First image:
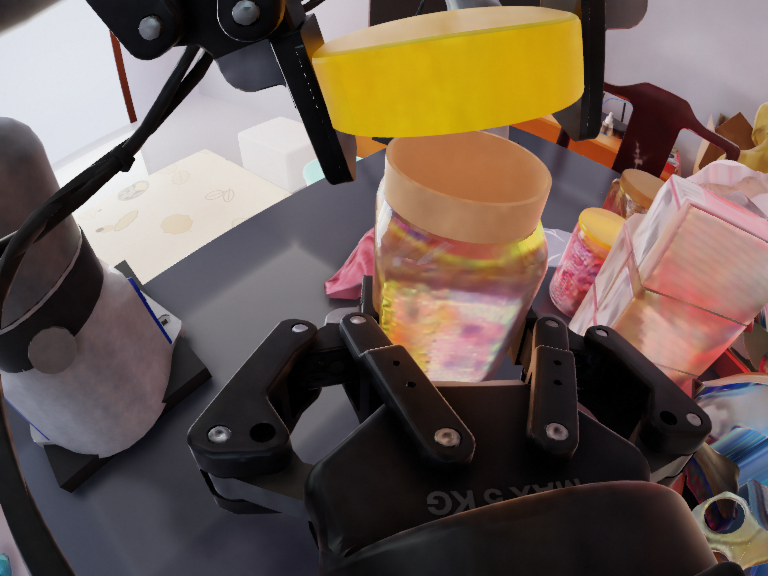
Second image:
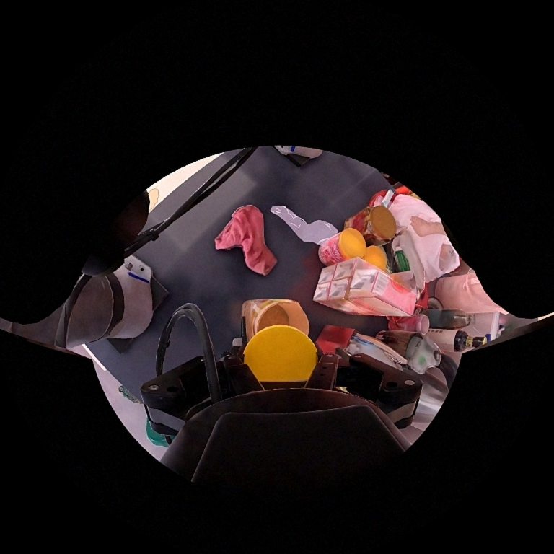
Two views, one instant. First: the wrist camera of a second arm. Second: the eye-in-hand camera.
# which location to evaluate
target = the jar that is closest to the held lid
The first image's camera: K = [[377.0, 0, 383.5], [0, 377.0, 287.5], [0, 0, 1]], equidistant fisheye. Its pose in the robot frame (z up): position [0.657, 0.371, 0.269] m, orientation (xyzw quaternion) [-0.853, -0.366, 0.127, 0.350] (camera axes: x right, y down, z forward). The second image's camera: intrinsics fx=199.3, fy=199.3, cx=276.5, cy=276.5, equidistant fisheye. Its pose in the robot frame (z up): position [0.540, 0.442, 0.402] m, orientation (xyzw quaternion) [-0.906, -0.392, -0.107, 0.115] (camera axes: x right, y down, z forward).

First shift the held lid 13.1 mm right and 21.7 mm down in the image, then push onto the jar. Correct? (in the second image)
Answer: Not yet. That move goes the wrong way. Swing the held lid's back end 16° right, pivoting on its leading end. Shift the held lid 13.1 mm right and 21.7 mm up in the image. Then guide it straight on.
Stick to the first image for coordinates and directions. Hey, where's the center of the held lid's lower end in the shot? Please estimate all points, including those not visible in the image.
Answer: (452, 86)
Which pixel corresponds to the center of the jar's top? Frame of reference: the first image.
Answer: (470, 158)
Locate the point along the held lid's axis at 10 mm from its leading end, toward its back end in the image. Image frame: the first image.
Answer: (444, 45)
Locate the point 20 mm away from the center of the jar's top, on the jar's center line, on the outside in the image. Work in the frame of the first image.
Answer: (480, 99)
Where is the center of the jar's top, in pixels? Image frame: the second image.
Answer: (284, 329)
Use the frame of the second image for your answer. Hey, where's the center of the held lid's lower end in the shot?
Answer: (280, 359)
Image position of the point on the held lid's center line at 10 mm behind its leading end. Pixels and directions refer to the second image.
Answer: (280, 362)
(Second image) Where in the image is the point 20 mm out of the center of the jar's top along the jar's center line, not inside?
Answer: (291, 332)
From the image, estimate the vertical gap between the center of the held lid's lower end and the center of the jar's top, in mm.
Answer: 28.9
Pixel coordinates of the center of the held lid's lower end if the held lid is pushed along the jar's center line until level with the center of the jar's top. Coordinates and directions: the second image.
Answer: (271, 351)
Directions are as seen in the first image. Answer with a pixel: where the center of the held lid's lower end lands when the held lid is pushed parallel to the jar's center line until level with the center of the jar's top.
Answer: (438, 190)
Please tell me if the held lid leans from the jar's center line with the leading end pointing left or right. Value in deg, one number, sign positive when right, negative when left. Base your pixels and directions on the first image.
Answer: 16
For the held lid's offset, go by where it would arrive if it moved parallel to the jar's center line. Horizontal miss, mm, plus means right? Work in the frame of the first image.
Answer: -7.6 mm
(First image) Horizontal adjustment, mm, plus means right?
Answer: 7.6 mm
